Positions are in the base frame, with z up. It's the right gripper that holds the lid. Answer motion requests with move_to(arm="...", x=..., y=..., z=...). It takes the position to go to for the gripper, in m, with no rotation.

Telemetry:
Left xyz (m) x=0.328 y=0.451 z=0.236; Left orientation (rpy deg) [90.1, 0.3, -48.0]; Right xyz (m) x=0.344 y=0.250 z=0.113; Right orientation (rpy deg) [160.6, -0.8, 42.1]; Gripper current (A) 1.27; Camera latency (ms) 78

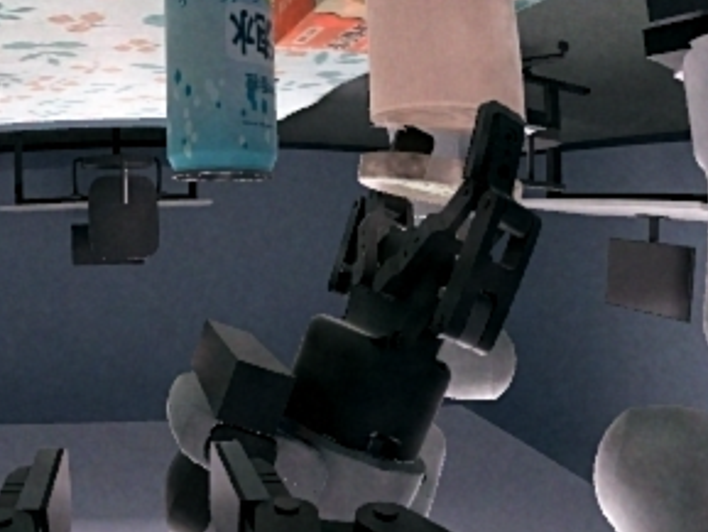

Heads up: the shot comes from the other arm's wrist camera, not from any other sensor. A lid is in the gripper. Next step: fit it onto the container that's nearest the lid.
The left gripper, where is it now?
x=0.328 y=0.451 z=0.236

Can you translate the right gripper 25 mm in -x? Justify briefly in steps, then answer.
Now at x=0.344 y=0.250 z=0.113
Move by x=-0.025 y=0.000 z=0.000
x: 0.344 - 0.025 = 0.319
y: 0.250 + 0.000 = 0.250
z: 0.113 + 0.000 = 0.113
=> move_to(arm="right", x=0.319, y=0.250, z=0.113)

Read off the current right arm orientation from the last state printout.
[160.6, -0.8, 42.1]
